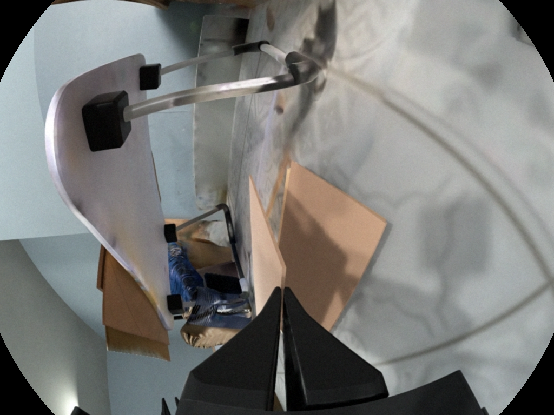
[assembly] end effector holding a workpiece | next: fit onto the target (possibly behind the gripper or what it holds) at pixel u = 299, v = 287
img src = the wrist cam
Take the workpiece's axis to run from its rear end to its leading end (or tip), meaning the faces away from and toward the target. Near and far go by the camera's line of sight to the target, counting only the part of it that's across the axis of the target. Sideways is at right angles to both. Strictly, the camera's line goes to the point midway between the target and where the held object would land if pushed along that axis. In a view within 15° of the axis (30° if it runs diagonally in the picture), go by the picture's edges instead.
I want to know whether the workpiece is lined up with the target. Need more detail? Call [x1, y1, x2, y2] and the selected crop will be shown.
[190, 85, 520, 415]
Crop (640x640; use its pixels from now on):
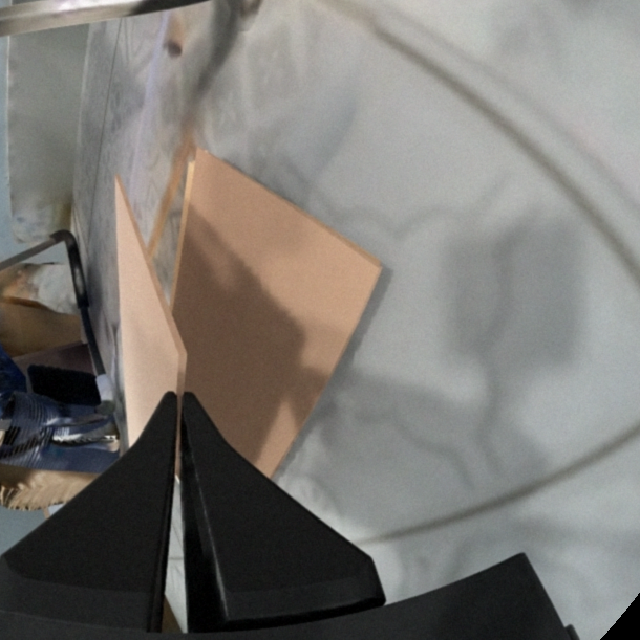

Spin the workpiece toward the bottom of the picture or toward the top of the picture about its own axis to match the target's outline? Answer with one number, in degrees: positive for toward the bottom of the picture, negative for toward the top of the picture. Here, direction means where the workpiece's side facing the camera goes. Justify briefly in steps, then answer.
Across its leading end, its midline runs from [125, 354] to [169, 537]
Matched to the target, that would run from [125, 352] to [169, 538]
So it's rolled about 1° toward the top of the picture
Final answer: 1

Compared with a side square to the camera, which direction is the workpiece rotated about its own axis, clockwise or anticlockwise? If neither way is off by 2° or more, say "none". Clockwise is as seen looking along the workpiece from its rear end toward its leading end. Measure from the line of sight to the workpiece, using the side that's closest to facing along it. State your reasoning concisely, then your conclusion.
Across its leading end, its midline runs from [125, 354] to [169, 537]
Square to the camera, that would run from [125, 325] to [163, 540]
So it's rolled about 33° anticlockwise
Final answer: anticlockwise

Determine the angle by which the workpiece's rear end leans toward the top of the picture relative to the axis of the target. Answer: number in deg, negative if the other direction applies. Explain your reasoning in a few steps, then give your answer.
Leading end at [143, 432]
10 mm back along its center line: [126, 435]
If it were straight, that would be at [126, 436]
The difference has a component of 1.5 px toward the top of the picture
At about 1.68 px/mm, that's 1.5 / 1.68 = 0.9 mm
Its rear end leans asin(0.9 / 10) = 5° that way, so its leading end points toward the bottom of the picture
Final answer: 5

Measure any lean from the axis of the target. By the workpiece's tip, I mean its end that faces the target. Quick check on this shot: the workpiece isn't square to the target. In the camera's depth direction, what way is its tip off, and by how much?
Toward the camera, 9°

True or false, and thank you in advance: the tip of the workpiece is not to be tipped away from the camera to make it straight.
False
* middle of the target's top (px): [211, 392]
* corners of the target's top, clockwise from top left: [197, 139], [377, 269], [216, 553], [153, 427]
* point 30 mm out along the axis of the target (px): [166, 403]
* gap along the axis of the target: 46.6 mm
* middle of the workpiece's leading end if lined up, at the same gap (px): [139, 410]
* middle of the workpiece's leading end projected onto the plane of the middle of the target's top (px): [214, 413]
